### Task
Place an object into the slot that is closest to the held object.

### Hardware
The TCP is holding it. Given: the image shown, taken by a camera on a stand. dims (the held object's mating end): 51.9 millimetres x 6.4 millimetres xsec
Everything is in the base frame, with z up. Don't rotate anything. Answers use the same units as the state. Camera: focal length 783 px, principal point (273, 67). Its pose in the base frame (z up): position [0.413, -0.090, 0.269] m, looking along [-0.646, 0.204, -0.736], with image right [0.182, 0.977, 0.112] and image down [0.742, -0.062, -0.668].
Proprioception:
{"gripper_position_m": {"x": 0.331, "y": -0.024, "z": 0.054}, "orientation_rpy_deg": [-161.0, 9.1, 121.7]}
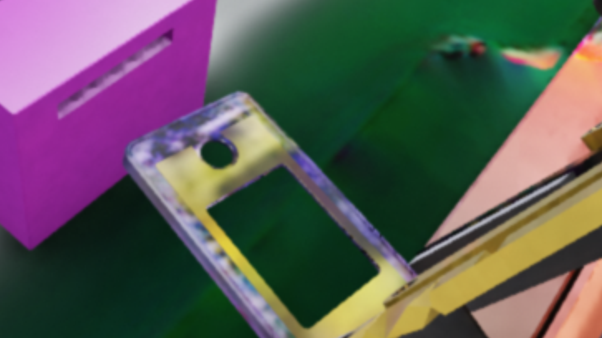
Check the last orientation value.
[-161.0, 9.1, 121.7]
